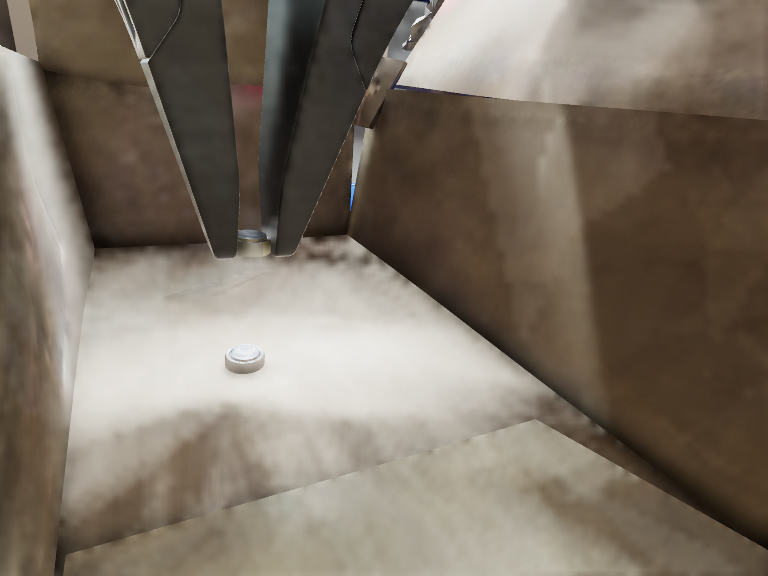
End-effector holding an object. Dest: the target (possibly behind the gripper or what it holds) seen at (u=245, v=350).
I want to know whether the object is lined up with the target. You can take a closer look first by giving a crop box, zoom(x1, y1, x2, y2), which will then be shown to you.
zoom(110, 210, 320, 420)
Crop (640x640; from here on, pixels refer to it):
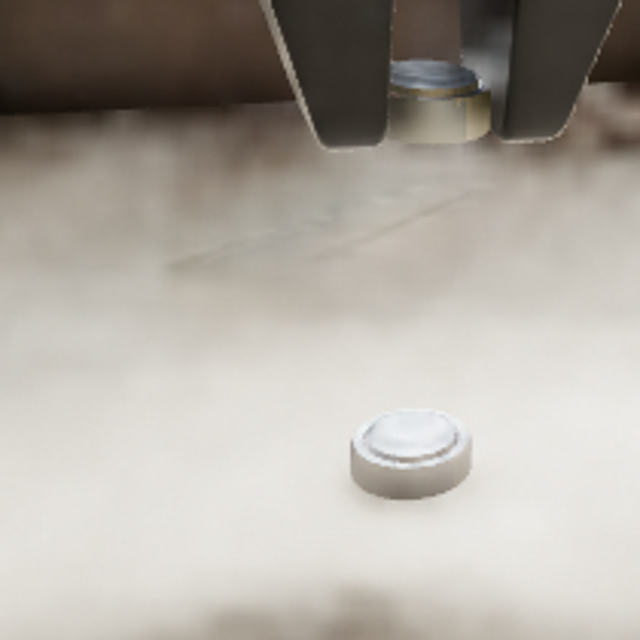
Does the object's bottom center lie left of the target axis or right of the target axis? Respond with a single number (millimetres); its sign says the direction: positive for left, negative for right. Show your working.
Bottom at (426, 123), target at (411, 429)
Gap along the axis ≈ 24.8 mm
Pushed straight on, it lands at (424, 440)
Its miss has a component of 13.2 px right
Scale that way ≈ 14.09 px/mm
Offset = 13.2 / 14.09 = 0.9 mm
So: -0.9
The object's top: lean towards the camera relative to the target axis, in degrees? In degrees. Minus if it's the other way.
-1
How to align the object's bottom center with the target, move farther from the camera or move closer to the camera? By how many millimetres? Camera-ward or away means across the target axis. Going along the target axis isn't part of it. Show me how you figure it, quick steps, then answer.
Bottom at (426, 123), target at (411, 429)
Gap along the axis ≈ 24.8 mm
Pushed straight on, it lands at (424, 440)
Its miss has a component of 11.7 px closer to the camera
Scale that way ≈ 7.26 px/mm
Offset = 11.7 / 7.26 = 1.6 mm
So: 1.6 mm farther
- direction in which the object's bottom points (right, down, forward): [-0.13, 0.92, 0.38]
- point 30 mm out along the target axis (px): (411, 40)
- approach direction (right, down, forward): [-0.12, 0.91, 0.40]
